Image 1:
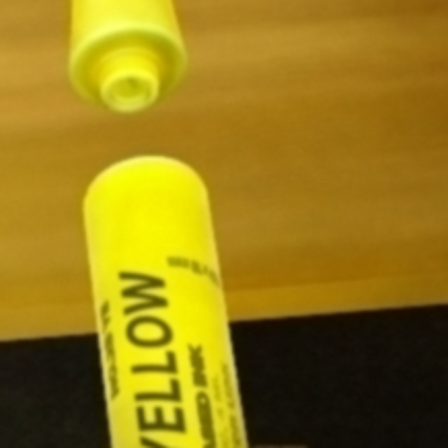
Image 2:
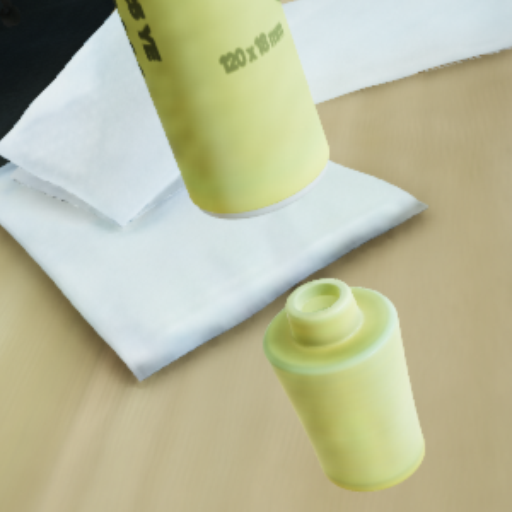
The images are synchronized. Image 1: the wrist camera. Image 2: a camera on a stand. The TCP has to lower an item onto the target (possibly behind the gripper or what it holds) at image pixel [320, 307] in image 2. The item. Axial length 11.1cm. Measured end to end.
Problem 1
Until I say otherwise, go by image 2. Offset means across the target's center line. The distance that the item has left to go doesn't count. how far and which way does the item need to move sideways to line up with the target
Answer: 1.7 mm right
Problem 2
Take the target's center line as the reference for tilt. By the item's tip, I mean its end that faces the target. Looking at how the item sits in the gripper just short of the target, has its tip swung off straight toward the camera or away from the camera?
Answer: Its tip has swung 2° away from the camera.
